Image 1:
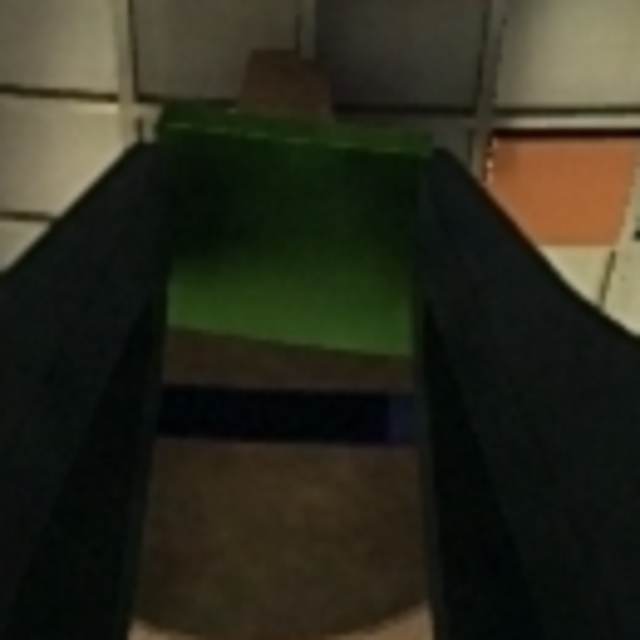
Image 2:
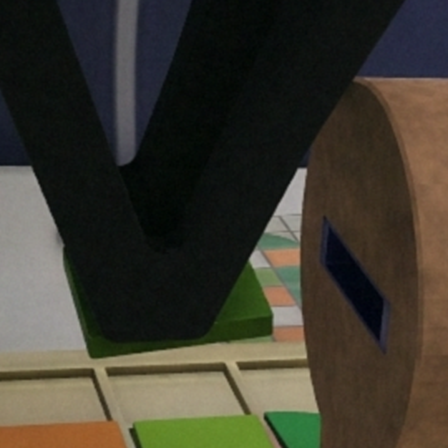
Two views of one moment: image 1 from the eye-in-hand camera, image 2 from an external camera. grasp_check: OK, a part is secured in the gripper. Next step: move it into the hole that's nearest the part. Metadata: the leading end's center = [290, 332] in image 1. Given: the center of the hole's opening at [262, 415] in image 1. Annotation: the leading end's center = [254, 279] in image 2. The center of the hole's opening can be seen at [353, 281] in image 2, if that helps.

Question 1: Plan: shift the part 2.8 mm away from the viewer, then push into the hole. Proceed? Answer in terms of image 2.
No. That move goes the wrong way. Tilt the part's back end 5° toward the top of the picture and 3° toward the viewer, pivoting on its leading end. Twist it 7° anticlockwise, as seen from its back end. Move the part 2.8 mm toward the viewer. Then guide it straight in.
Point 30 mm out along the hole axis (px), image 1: [262, 230]
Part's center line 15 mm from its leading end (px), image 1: [295, 222]
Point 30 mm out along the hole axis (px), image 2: [153, 287]
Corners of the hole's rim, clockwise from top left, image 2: [328, 225], [384, 300], [379, 342], [325, 264]
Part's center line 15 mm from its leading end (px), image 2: [152, 290]
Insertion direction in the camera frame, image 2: [0.93, -0.05, 0.37]
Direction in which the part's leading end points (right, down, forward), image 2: [0.94, -0.13, 0.31]
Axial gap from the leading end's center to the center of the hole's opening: 14.5 mm
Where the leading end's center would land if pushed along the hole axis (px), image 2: [347, 276]
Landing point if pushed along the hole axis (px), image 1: [288, 413]
